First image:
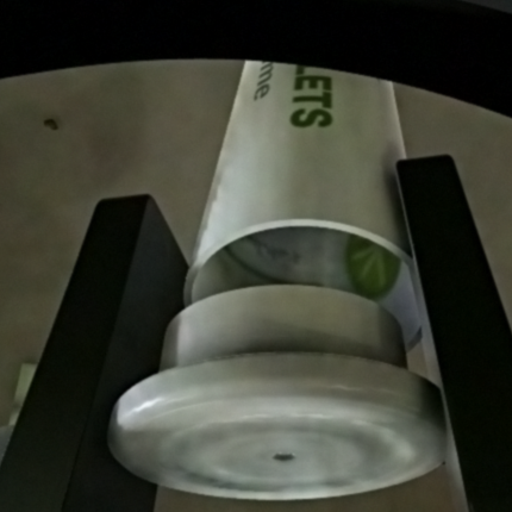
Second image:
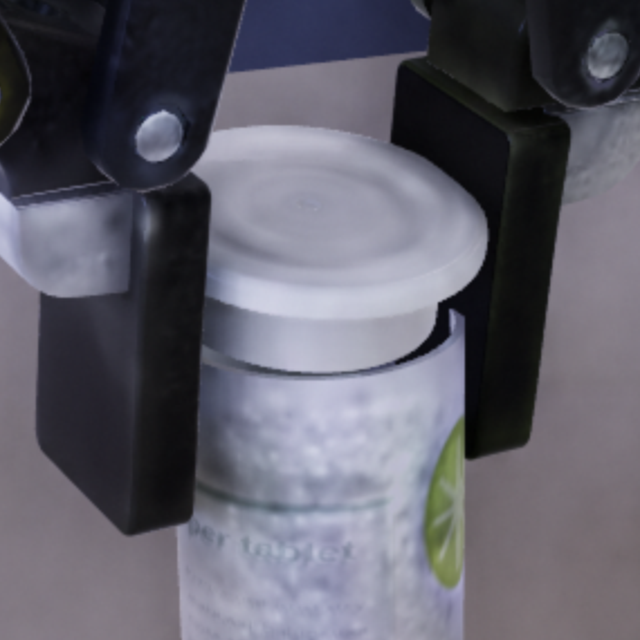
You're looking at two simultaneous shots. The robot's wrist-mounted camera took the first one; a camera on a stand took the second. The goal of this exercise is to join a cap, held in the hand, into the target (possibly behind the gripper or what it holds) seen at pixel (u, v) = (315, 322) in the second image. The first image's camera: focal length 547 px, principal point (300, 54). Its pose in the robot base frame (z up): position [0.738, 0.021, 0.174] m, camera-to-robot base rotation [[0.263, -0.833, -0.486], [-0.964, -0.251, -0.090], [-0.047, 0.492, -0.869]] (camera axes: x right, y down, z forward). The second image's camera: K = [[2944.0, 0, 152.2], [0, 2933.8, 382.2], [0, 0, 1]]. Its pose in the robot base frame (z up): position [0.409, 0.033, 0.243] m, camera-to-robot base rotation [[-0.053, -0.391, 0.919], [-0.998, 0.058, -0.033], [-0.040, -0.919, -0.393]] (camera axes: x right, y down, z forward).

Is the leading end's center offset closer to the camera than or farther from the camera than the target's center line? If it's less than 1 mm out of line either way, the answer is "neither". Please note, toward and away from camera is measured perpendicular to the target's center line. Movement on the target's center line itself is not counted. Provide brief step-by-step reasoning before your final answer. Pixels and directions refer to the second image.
The second image: leading end at (298, 300), target at (315, 322)
The first image: leading end at (284, 344), target at (307, 308)
Let g be the gap along the axis, d the offset away from the second image's camera, and s the offset to the right in the second image
s ≈ -1.7 mm
In the second image it looks 2.2 mm out along the axis: 0.93 g + 0.38 d = 2.2
In the first image it looks 3.8 mm out along the axis: 0.81 g - 0.55 d + 0.19 s = 3.8
Solving: g = 3.4 mm, d = -2.5 mm
Answer: Closer

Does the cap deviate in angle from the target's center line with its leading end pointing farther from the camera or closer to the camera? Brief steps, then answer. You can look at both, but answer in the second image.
If it were straight, the cap would be seen about 68° from end-on
It's seen about 60° from end-on
Its tail end leans 68 - 60 = 8° closer to the camera, so its leading end points farther from the camera
Answer: Farther

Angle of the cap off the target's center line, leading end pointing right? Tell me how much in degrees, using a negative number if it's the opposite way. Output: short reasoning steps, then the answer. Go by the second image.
Leading end at (298, 300)
10 mm back along its center line: (308, 211)
If it were straight, that would be at (295, 205)
The difference has a component of 12.3 px right
At about 10.28 px/mm, that's 12.3 / 10.28 = 1.2 mm
Its tail end leans asin(1.2 / 10) = 7° that way, so its leading end points left
Answer: -7

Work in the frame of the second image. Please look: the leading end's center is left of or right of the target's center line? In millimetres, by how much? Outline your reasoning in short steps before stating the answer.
Leading end at (298, 300), target at (315, 322)
Gap along the axis ≈ 3.4 mm
Pushed straight in, it lands at (298, 332)
Its miss has a component of 17.2 px left
Scale that way ≈ 10.03 px/mm
Offset = 17.2 / 10.03 = 1.7 mm
Answer: Left, 1.7 mm
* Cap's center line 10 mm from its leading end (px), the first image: (283, 446)
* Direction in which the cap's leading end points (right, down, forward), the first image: [-0.02, -0.64, 0.77]
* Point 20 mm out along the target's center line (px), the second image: (312, 132)
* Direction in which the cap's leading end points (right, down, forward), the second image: [-0.07, 0.85, 0.52]
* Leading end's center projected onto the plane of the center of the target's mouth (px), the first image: (286, 317)

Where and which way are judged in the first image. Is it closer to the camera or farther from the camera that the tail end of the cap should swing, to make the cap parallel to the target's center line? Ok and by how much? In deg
Closer, 10 degrees
